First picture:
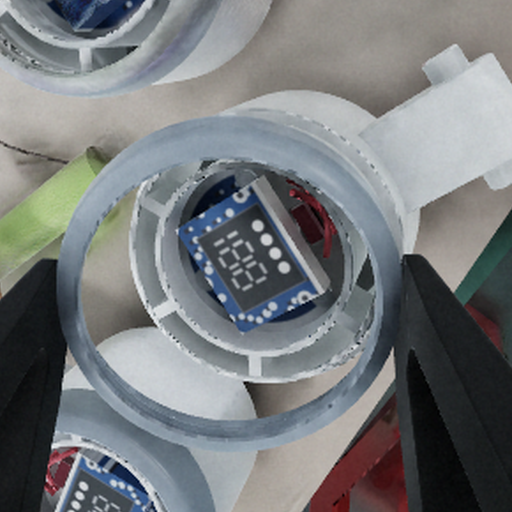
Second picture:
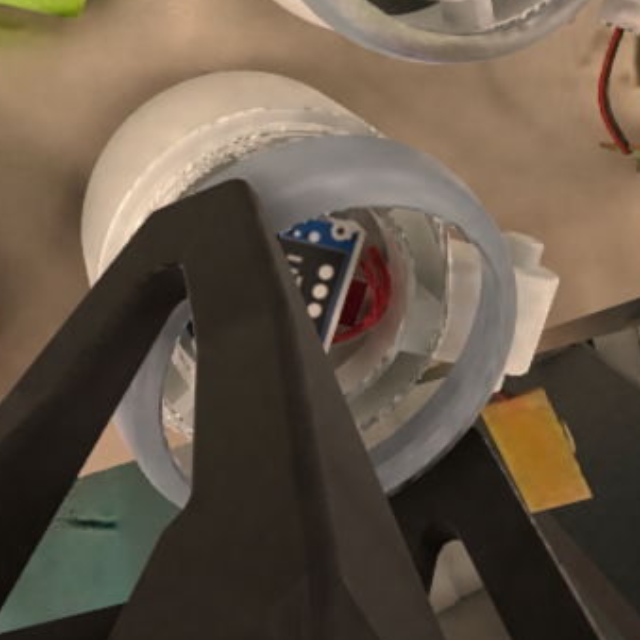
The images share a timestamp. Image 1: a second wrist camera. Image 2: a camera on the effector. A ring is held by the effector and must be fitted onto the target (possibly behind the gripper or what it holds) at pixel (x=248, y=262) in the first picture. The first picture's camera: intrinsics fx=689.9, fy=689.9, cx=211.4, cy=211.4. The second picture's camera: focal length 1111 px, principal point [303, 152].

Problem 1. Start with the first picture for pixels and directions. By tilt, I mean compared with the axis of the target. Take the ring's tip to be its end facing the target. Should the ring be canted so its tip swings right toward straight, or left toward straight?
Right

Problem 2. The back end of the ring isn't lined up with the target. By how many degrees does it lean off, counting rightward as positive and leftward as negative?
+16.3°
